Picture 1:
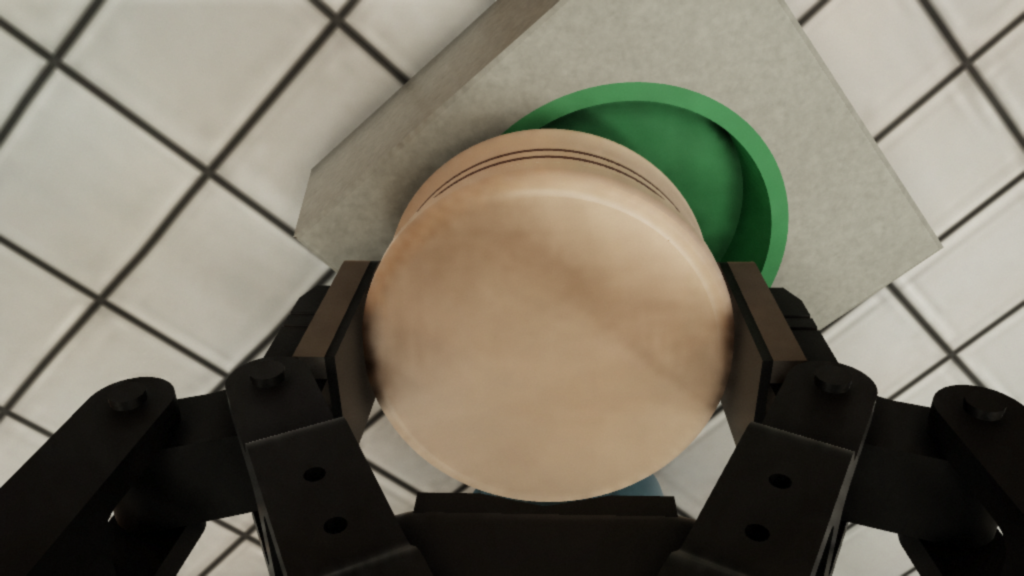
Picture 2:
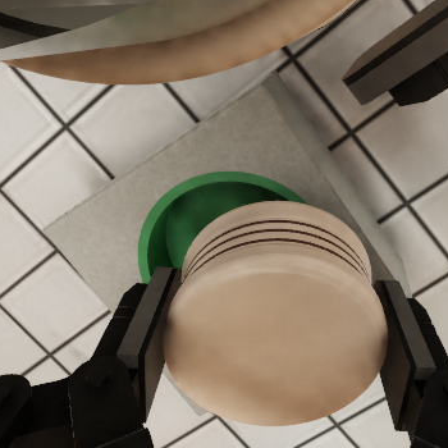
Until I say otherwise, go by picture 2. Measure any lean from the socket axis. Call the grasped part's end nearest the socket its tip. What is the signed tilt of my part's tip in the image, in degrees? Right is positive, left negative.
-8.9°
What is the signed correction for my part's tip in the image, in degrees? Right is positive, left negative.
8.9°
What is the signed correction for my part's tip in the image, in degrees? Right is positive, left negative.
8.9°
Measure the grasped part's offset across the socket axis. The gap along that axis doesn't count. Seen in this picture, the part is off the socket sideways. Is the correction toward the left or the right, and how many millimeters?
Toward the left, 15.6 mm
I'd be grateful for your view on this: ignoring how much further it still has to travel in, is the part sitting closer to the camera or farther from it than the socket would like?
closer
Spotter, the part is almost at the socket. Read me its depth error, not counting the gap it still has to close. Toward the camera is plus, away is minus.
+5.1 mm
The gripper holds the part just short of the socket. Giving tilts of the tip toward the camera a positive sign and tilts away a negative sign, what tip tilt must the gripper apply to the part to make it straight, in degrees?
-5.6°
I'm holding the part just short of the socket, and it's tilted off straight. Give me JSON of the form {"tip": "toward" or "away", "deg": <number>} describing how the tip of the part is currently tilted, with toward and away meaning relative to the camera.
{"tip": "toward", "deg": 5.6}
